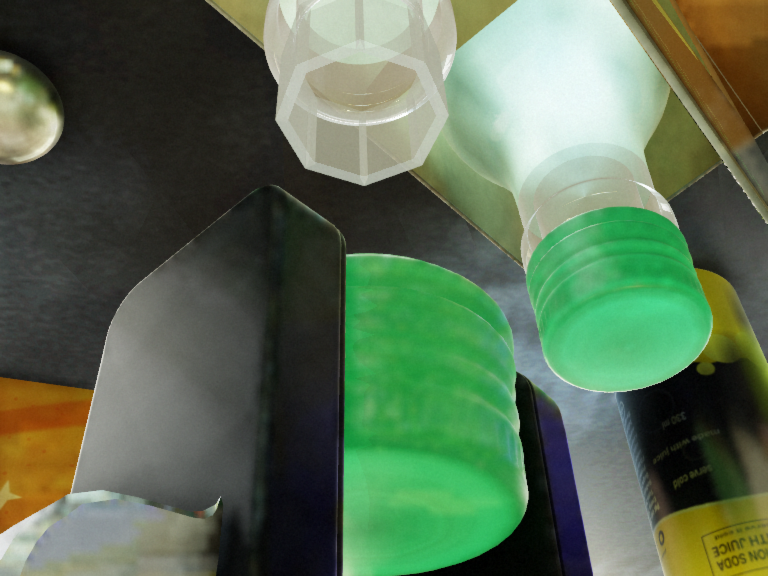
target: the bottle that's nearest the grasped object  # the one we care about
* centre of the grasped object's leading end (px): (368, 335)
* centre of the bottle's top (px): (362, 118)
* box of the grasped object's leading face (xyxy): [228, 241, 507, 408]
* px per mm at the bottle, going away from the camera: 7.2
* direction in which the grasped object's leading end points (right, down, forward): [-0.01, -0.77, 0.64]
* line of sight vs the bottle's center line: 34°
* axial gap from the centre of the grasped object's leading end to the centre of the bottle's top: 0.0343 m
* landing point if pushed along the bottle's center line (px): (362, 116)
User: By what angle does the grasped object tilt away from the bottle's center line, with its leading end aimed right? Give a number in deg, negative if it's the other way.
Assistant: 1
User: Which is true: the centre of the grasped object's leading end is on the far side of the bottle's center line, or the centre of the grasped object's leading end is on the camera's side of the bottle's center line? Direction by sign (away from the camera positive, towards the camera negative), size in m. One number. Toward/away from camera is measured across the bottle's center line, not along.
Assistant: -0.0002
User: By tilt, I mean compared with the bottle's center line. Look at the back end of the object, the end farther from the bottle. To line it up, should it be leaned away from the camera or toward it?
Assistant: Toward it
